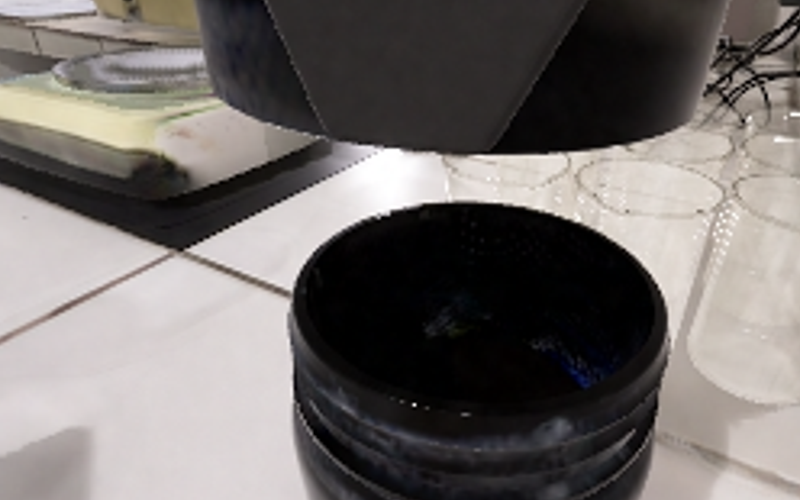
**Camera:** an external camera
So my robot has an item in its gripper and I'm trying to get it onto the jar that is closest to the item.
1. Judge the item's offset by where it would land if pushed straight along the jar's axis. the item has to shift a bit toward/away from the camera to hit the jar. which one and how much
toward, 8 mm
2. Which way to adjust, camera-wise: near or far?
Near.
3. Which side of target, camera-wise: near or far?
Far.
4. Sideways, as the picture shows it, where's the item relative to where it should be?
Too far left
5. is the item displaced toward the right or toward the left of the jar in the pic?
toward the left
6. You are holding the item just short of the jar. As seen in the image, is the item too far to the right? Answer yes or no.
No
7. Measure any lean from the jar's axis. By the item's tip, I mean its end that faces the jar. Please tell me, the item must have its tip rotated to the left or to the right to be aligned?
To the right.
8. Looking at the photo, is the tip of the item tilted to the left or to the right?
To the left.
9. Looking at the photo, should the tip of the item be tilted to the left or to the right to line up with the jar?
To the right.
